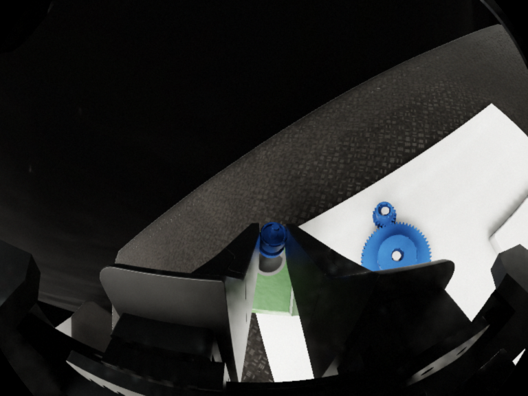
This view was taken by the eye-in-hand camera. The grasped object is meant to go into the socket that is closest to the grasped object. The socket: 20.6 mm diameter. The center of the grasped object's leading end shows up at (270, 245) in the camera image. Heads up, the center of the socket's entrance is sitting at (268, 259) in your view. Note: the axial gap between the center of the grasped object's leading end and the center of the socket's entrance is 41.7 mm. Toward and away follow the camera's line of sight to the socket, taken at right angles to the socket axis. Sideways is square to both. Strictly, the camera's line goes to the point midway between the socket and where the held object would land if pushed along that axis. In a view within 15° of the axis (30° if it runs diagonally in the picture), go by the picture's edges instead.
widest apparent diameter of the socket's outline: 28 px
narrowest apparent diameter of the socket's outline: 25 px
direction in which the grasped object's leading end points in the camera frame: [-0.07, 0.59, 0.81]
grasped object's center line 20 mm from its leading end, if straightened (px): (263, 228)
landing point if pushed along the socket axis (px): (280, 269)
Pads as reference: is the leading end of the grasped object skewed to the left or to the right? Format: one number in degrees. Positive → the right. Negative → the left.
-1
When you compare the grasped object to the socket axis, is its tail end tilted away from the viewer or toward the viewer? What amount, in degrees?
toward, 8°
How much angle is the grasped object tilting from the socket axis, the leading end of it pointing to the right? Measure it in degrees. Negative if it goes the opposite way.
-13
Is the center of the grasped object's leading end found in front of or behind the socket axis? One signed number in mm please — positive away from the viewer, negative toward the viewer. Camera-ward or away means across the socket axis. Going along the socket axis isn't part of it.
-11.1
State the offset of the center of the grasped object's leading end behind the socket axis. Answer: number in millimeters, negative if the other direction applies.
-11.1
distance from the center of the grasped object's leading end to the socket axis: 12.1 mm
